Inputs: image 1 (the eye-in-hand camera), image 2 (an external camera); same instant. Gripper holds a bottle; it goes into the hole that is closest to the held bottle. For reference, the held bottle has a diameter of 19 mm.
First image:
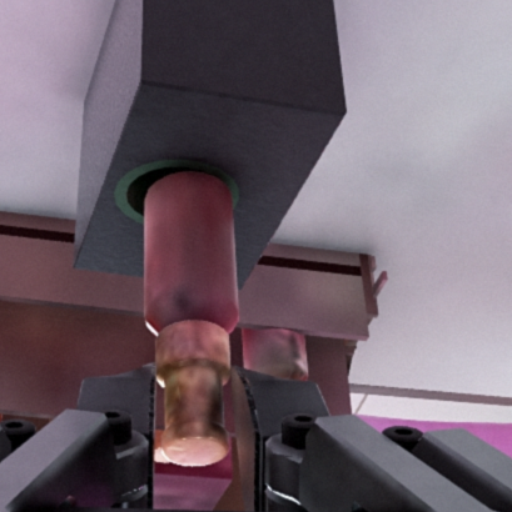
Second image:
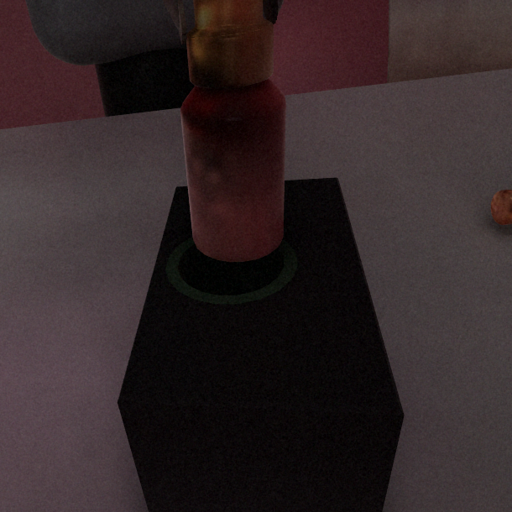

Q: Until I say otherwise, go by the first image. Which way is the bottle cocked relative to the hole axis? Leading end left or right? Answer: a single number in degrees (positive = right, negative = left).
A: -1
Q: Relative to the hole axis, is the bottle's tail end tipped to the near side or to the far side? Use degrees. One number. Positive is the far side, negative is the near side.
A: -1
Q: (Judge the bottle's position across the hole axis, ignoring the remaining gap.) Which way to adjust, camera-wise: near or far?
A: Far.
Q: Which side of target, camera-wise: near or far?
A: Near.
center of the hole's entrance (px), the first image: [176, 195]
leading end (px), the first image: [188, 193]
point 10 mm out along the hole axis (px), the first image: [176, 234]
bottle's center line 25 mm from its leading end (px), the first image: [191, 294]
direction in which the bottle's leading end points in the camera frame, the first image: [-0.01, -0.74, 0.67]
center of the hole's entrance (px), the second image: [230, 261]
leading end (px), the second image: [237, 242]
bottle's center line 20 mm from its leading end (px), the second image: [234, 154]
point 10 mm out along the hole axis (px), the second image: [227, 221]
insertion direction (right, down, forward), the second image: [0.15, 0.80, 0.58]
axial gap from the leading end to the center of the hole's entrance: 1.9 mm
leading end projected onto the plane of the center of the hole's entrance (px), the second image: [238, 250]
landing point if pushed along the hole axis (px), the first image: [188, 186]
